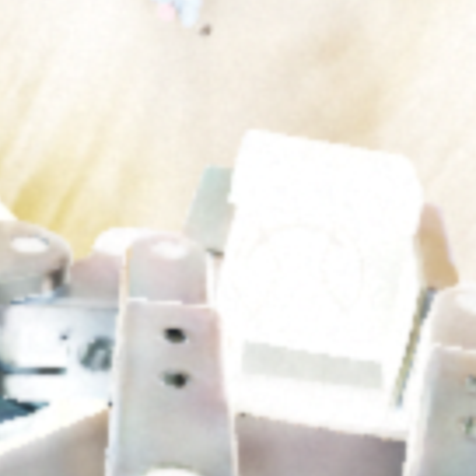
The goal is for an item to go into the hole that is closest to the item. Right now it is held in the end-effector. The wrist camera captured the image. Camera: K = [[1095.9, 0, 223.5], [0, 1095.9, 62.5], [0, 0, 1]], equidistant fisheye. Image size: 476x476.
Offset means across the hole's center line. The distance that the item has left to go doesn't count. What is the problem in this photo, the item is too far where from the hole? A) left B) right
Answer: A

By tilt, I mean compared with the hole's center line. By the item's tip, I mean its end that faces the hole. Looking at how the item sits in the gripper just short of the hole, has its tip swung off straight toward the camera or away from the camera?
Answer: Its tip has swung 3° away from the camera.

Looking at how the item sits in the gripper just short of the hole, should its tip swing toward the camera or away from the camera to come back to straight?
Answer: Its tip should swing 3° toward the camera.

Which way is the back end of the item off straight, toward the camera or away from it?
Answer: Toward the camera, by 3°.

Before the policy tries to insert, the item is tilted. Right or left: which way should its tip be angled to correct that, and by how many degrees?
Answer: Right, 5 degrees

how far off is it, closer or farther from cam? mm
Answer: closer, 6.7 mm

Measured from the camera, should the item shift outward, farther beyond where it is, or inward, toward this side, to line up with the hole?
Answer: Outward

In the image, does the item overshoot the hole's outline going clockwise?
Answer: No.

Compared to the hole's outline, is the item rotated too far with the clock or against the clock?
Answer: against

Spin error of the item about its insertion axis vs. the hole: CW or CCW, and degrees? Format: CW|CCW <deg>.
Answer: CCW 5
